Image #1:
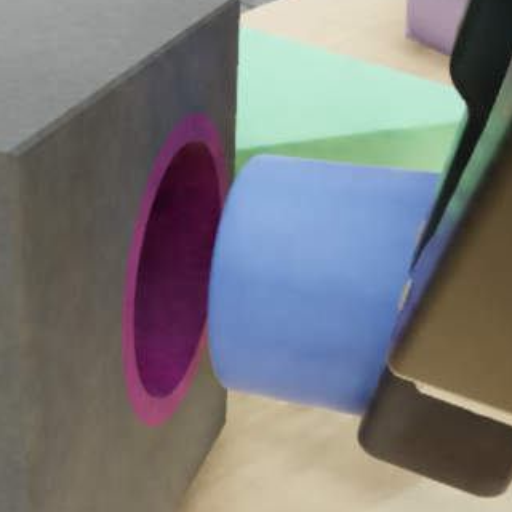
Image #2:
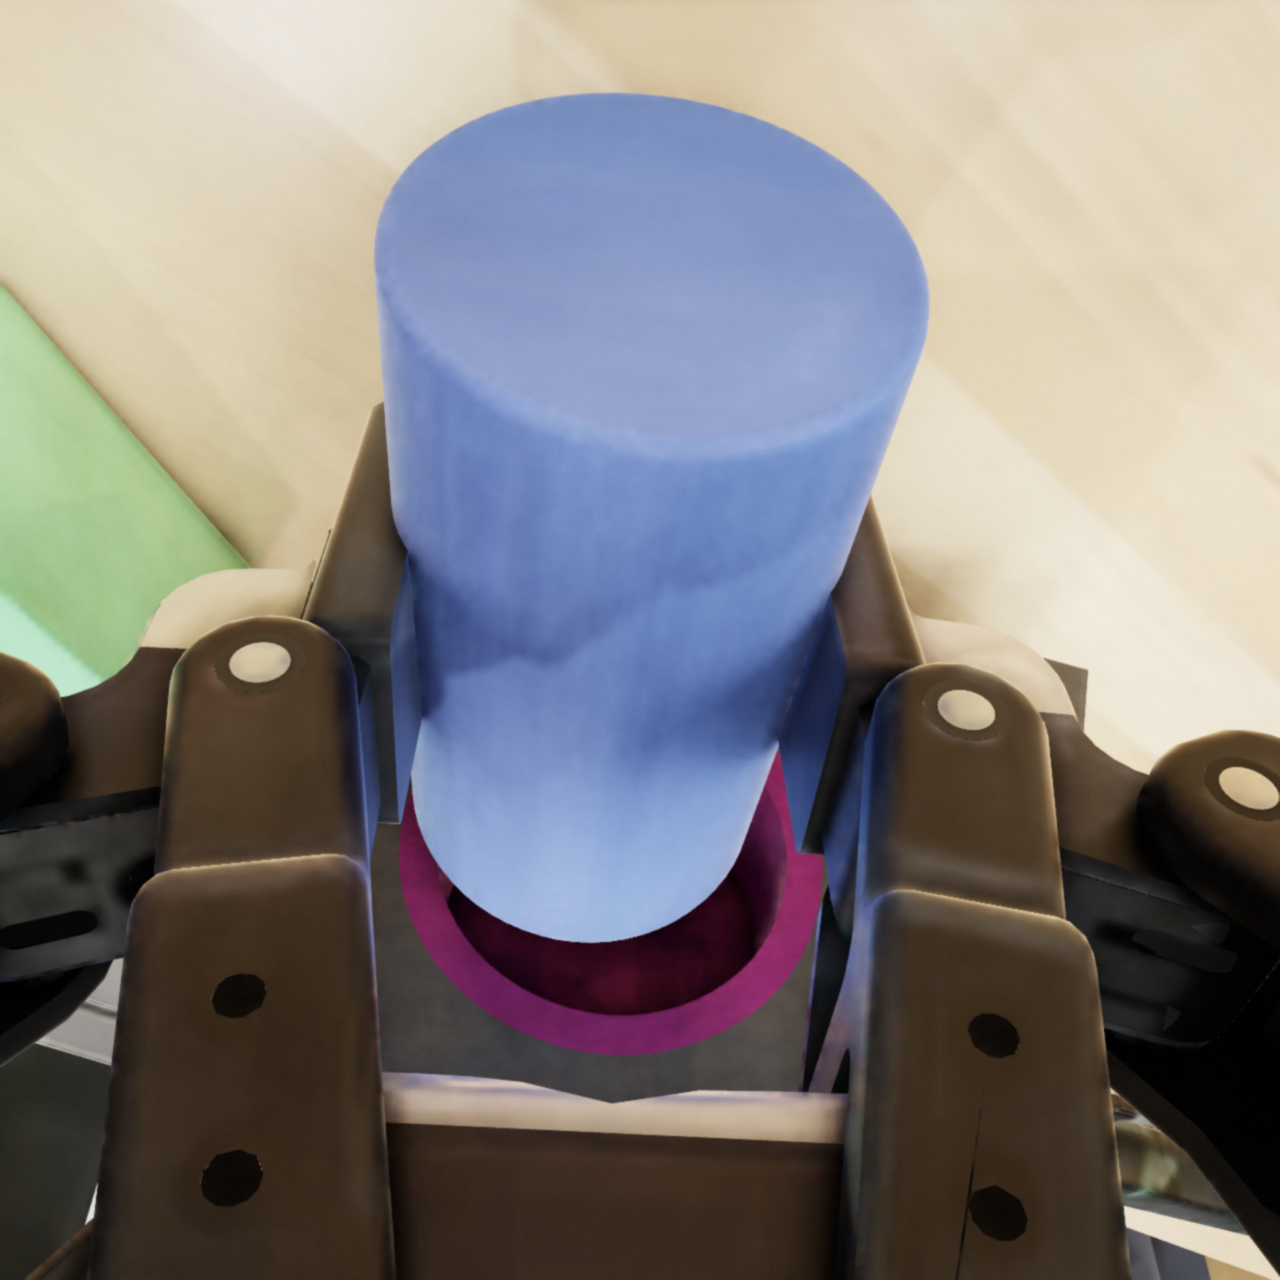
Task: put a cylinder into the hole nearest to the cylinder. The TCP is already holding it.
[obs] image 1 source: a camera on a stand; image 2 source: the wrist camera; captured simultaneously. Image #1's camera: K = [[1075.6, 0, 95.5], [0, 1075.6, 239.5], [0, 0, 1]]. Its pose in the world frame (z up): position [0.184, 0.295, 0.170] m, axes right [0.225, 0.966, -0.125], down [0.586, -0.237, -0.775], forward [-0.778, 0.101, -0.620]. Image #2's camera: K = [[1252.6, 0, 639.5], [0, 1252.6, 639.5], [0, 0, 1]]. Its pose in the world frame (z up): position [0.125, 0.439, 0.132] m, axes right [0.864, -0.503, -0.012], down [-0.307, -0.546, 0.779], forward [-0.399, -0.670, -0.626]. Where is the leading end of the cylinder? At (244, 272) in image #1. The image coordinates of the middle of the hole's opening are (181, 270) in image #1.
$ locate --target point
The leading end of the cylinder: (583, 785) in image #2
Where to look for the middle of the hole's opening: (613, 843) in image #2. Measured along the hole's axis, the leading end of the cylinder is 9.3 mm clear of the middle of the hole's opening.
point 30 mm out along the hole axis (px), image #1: (366, 300)
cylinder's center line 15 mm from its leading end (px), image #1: (335, 284)
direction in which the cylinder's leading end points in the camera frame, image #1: [-0.91, -0.12, 0.41]
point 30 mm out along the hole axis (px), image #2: (634, 698)
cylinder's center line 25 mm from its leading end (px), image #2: (599, 663)
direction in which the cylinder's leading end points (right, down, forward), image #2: [-0.10, 0.59, 0.80]
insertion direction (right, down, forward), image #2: [-0.09, 0.62, 0.78]
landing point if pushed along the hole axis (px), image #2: (579, 825)
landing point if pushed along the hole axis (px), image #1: (190, 263)
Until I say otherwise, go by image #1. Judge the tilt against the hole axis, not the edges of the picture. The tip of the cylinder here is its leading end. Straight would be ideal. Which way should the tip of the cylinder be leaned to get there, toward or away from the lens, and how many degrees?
Toward the lens, 2°
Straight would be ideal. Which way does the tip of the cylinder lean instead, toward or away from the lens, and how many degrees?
Away from the lens, 2°
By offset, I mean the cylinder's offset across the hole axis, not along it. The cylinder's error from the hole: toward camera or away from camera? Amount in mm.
Away from camera, 4.6 mm.
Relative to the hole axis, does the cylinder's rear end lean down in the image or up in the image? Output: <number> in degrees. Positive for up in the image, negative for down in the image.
1
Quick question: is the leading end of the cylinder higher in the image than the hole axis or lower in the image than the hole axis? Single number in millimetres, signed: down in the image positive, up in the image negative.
-1.3
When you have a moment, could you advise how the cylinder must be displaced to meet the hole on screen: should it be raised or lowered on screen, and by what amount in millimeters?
Lowered, 1.3 mm
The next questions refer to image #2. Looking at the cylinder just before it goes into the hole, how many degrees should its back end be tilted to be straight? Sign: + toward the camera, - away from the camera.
-3°
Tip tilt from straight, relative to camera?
3° away from the camera.
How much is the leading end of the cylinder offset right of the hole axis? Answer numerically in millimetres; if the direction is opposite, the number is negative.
-4.5
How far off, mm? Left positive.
4.5 mm
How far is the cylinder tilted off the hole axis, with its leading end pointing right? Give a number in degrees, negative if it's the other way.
-1
